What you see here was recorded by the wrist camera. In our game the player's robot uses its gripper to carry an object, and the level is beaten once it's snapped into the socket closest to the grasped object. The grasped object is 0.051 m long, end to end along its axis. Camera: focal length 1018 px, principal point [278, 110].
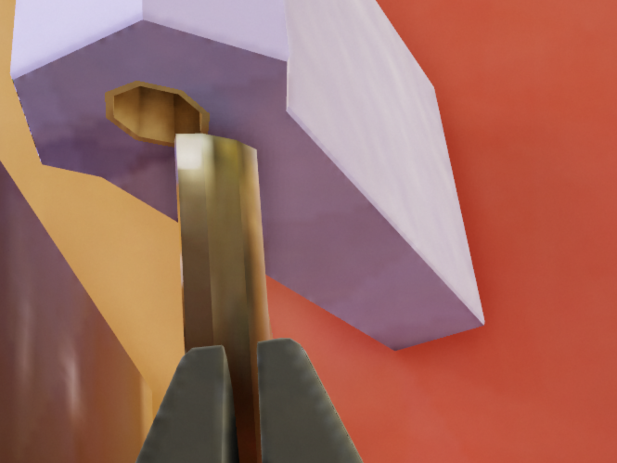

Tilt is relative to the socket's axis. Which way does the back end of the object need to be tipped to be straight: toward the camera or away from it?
The back end needs to be tipped toward the camera.

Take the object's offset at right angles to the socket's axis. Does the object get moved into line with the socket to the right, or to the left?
left
